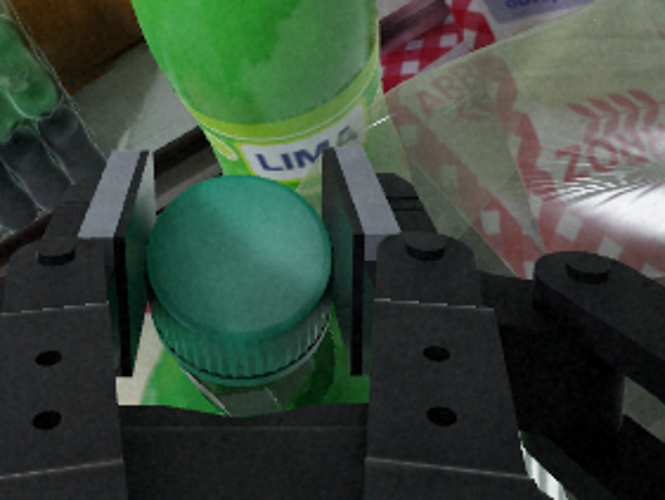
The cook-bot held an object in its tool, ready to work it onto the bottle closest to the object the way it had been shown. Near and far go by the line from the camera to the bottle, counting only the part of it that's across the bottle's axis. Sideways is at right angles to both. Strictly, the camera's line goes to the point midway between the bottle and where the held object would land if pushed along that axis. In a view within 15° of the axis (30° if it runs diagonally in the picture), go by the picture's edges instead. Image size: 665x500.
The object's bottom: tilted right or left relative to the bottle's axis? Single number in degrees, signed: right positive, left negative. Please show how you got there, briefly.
Bottom at (240, 296)
10 mm back along its center line: (239, 269)
If it were straight, that would be at (225, 271)
The difference has a component of 12.7 px right
At about 6.09 px/mm, that's 12.7 / 6.09 = 2.1 mm
Its tail end leans asin(2.1 / 10) = 12° that way, so its bottom points left
=> -12

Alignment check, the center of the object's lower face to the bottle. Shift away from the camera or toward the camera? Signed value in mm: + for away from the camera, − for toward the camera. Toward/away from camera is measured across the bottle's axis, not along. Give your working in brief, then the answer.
Bottom at (240, 296), bottle at (237, 329)
Gap along the axis ≈ 19.0 mm
Pushed straight on, it lands at (264, 337)
Its miss has a component of 21.7 px toward the camera
Scale that way ≈ 4.9 px/mm
Offset = 21.7 / 4.9 = 4.4 mm
=> 4.4

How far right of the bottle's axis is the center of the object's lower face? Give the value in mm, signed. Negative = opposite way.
3.6

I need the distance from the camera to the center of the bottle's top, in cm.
17.5 cm

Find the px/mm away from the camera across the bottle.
4.8
